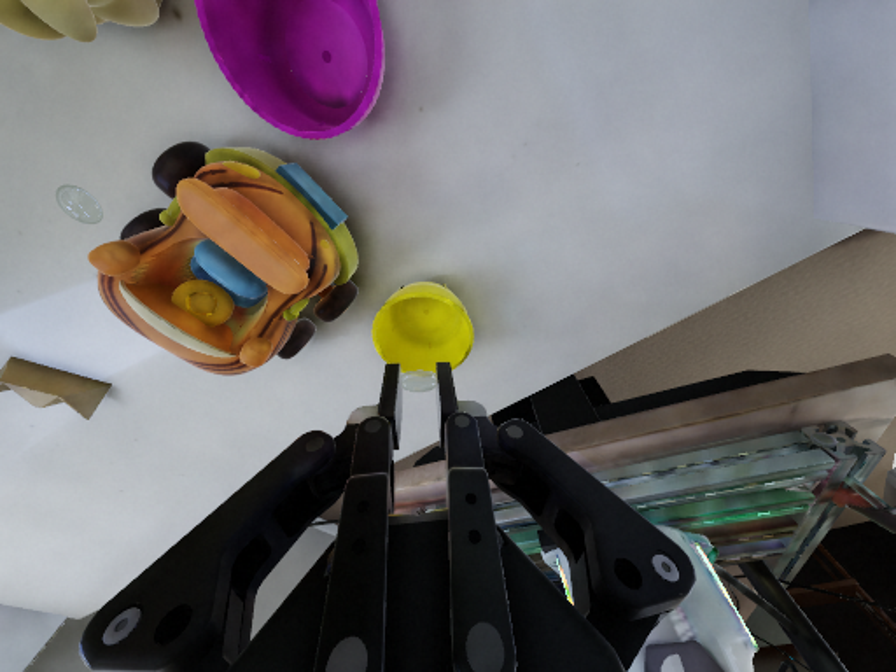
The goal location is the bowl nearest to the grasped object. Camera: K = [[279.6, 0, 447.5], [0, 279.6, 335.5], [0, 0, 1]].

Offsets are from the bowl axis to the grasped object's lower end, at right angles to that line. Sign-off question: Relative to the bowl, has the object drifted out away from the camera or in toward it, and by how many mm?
Out away from the camera, 7 mm

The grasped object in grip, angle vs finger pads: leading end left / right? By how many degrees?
Hard to tell from this view: somewhere between 16 degrees left and 13 degrees right. I'd look again from closer, or from another side.

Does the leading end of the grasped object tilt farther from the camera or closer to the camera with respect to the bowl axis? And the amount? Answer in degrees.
25 degrees closer

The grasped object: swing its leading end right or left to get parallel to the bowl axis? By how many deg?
8 degrees right
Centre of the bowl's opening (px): [422, 339]
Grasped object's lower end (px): [419, 376]
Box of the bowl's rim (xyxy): [375, 297, 469, 374]
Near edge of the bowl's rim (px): [428, 297]
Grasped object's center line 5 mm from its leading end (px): [419, 385]
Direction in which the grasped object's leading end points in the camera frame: [-0.06, -0.87, 0.50]
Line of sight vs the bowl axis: 35 degrees
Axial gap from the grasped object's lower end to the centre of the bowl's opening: 23 mm
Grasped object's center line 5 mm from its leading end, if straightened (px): [418, 383]
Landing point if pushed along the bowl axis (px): [422, 350]
